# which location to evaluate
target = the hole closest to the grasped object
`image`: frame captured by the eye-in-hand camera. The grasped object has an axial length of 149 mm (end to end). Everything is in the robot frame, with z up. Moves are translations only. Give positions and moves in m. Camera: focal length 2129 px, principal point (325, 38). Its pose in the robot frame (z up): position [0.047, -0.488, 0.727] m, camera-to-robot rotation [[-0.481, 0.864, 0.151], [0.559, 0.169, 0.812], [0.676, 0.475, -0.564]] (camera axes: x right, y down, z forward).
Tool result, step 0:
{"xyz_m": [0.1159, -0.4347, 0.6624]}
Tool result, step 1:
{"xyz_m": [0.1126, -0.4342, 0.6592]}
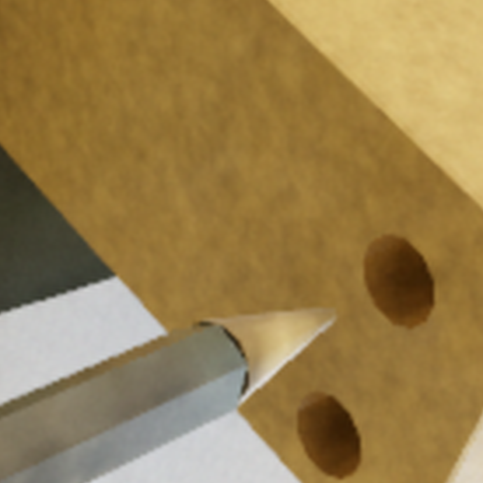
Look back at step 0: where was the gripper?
[0.1159, -0.4347, 0.6624]

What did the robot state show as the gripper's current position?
[0.1126, -0.4342, 0.6592]

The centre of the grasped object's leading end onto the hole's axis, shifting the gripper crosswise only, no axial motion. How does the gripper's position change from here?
[-0.0002, -0.0001, 0.0000]

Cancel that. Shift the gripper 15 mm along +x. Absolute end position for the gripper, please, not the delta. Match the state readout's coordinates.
[0.1276, -0.4342, 0.6592]
